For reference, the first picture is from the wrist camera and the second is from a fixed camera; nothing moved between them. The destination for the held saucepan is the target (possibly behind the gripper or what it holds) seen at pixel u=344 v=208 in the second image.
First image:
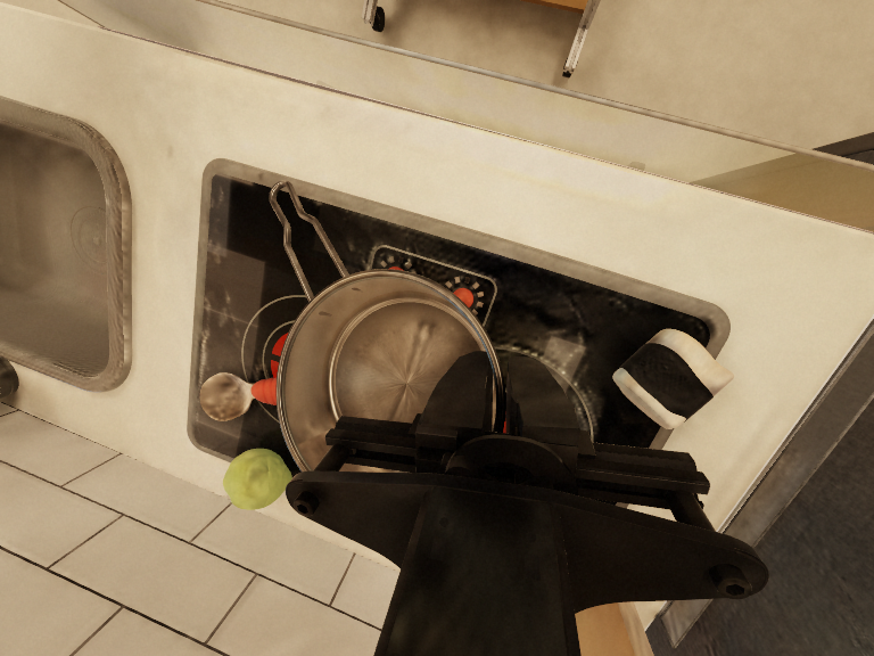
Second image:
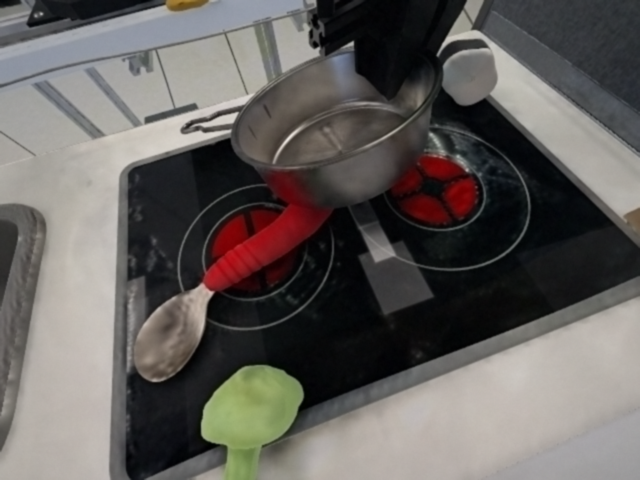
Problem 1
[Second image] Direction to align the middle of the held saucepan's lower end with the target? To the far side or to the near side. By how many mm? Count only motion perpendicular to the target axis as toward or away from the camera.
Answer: Near side, 22 mm
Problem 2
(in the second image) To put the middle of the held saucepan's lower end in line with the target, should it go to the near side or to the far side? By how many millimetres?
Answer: Near side, 22 mm
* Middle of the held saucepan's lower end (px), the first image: (407, 383)
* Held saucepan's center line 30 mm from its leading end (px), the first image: (380, 394)
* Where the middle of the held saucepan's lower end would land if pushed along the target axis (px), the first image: (419, 365)
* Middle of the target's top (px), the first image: (400, 395)
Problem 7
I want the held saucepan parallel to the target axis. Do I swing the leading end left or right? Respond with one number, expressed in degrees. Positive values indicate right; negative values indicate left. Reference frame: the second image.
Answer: -14
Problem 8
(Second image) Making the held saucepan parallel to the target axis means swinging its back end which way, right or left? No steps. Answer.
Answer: Right
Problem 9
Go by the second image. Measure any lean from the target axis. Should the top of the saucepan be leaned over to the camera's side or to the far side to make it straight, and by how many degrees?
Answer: To the camera's side, 8 degrees.
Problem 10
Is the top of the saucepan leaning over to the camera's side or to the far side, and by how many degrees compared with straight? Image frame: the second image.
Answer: To the far side, 8 degrees.
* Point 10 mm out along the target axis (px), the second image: (345, 198)
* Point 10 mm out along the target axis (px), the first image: (395, 403)
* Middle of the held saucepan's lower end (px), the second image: (340, 151)
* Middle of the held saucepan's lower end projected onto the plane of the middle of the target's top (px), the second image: (340, 179)
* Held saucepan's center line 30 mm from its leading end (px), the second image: (326, 97)
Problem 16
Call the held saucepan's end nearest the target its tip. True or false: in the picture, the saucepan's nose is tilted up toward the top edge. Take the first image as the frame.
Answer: False
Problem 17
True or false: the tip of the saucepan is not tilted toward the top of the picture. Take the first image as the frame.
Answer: True
